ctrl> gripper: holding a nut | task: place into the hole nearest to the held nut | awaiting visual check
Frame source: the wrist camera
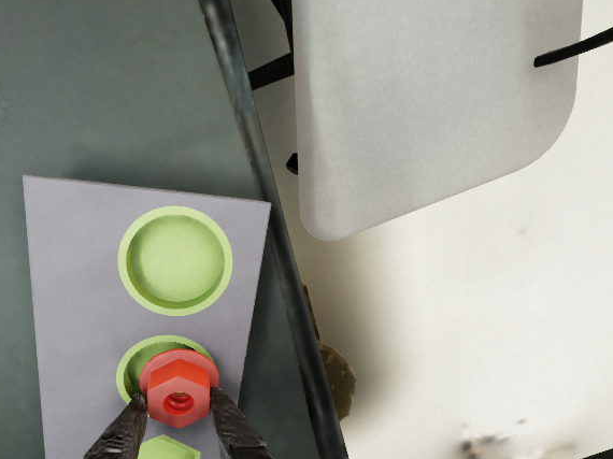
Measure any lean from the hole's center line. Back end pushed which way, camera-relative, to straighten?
Toward the camera.
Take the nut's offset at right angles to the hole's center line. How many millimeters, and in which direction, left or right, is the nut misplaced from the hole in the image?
6 mm, right
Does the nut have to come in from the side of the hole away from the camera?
No
